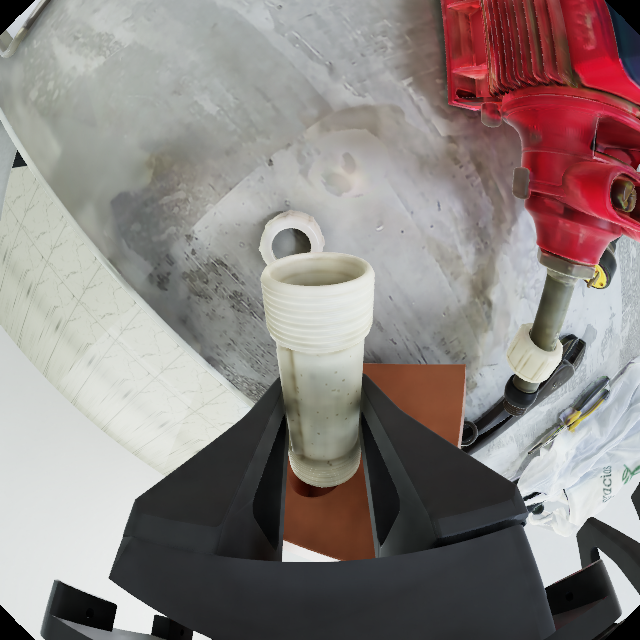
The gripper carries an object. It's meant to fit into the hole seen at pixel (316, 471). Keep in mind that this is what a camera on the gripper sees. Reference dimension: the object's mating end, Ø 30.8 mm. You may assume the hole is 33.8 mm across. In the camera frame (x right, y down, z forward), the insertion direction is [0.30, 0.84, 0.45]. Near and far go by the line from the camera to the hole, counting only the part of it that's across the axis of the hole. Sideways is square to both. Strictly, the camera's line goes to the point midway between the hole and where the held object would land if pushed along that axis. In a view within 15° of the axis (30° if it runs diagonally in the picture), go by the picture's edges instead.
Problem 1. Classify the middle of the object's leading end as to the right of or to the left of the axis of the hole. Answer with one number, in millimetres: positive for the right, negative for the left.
7.1
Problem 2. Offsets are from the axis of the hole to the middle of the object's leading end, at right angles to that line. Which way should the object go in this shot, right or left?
It should go left.
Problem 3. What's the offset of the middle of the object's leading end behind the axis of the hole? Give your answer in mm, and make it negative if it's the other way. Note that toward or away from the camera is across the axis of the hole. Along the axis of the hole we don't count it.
-21.0
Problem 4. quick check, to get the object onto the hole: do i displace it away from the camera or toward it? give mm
away from the camera, 21.0 mm
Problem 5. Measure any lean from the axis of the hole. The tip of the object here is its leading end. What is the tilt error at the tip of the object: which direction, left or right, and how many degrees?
Left, 14°
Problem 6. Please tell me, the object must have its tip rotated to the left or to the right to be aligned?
To the right.
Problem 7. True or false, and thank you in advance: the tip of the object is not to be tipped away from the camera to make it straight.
True
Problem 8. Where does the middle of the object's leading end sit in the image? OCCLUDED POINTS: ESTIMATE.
[325, 459]
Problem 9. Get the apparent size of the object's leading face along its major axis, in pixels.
69 px
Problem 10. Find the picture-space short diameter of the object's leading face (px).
55 px
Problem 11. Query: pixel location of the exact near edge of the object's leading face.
[340, 485]
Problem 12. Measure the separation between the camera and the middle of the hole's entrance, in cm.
17.5 cm
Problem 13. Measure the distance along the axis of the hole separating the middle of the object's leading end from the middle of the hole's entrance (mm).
33.4 mm
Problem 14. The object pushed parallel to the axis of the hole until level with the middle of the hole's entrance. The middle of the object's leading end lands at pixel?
[343, 491]
